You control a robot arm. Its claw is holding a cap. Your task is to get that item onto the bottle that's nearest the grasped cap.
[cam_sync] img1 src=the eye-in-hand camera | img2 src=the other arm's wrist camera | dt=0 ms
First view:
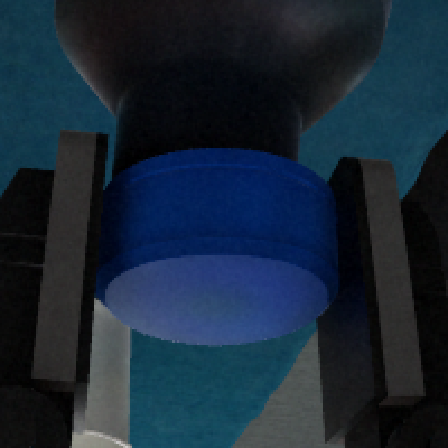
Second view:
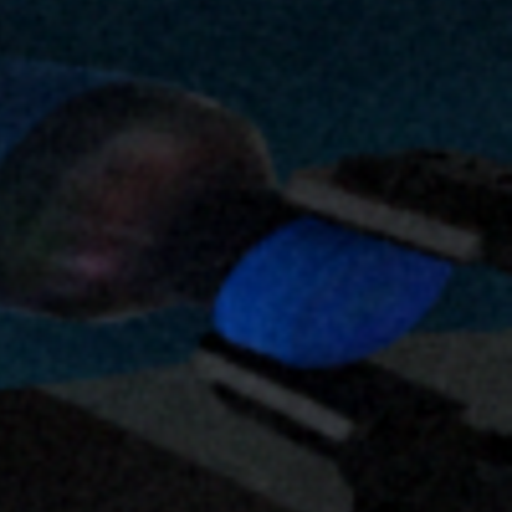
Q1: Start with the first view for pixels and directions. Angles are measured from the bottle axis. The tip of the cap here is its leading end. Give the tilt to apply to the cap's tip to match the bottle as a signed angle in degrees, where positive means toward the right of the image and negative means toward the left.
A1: +5°
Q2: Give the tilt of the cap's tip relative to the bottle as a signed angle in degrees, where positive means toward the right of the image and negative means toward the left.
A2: -5°
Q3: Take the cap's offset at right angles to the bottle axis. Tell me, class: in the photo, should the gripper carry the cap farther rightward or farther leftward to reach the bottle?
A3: It should carry it farther leftward.
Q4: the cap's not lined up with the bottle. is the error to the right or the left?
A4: to the right
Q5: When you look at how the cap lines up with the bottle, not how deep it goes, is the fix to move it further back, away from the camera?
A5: Yes
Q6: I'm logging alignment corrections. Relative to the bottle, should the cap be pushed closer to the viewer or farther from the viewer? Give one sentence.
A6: It should be pushed farther from the viewer.
